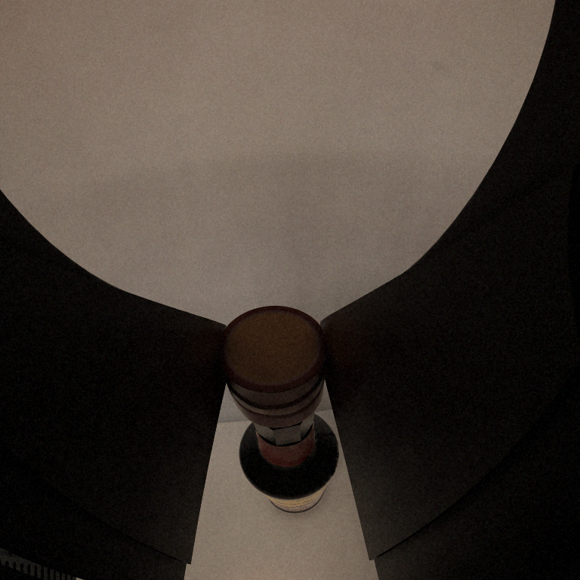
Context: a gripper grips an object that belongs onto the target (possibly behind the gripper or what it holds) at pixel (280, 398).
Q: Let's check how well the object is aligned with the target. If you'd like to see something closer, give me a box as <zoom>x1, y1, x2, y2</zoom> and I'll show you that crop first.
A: <zoom>160, 300, 340, 480</zoom>
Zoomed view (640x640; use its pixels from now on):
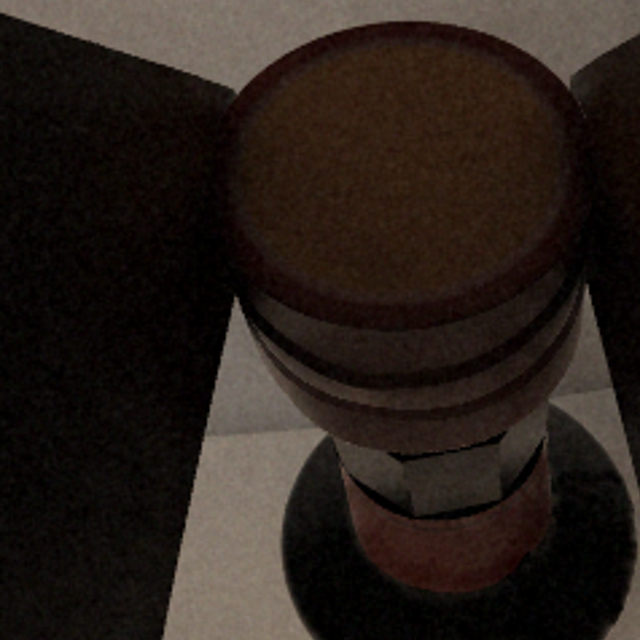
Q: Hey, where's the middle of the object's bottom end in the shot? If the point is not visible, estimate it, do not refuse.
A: (418, 311)
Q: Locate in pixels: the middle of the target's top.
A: (427, 350)
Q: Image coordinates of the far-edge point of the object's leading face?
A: (398, 184)
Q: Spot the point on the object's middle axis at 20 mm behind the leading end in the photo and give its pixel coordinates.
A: (401, 189)
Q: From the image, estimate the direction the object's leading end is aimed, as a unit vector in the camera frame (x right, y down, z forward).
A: [0.04, 0.76, 0.65]
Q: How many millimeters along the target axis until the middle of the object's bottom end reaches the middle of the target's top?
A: 14.4 mm
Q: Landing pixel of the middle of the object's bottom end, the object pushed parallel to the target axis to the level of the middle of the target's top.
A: (428, 371)
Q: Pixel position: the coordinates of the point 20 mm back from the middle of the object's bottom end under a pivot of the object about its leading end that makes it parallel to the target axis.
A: (400, 199)
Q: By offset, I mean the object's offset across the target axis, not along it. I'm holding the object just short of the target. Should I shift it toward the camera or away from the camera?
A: I should shift it away from the camera.
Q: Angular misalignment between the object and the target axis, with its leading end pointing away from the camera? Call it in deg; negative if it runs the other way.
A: -3
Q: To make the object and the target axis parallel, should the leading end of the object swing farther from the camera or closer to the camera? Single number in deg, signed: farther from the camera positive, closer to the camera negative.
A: 3
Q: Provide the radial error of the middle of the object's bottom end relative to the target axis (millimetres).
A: 2.6 mm
